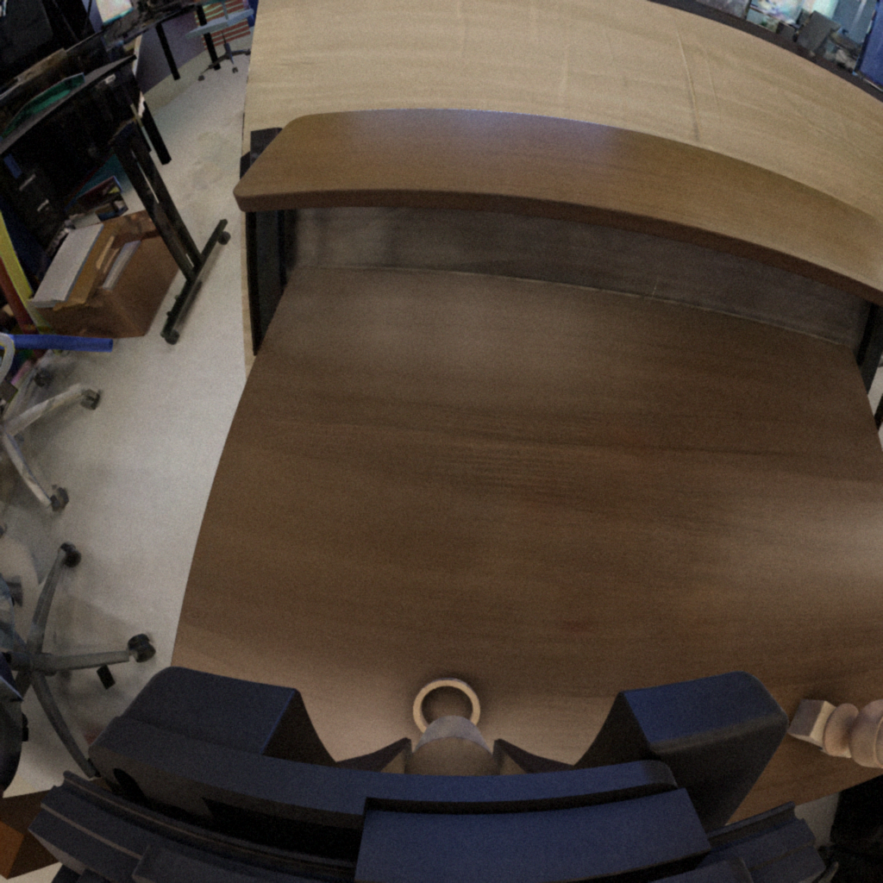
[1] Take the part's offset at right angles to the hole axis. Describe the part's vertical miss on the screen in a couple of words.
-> Too far down

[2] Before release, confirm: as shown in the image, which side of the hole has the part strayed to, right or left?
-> Right

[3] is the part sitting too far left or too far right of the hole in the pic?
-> too far right

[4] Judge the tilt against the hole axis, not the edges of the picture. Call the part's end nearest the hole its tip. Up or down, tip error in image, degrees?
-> Down 5°

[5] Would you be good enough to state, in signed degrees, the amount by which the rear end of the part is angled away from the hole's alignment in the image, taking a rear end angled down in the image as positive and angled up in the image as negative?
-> -5°
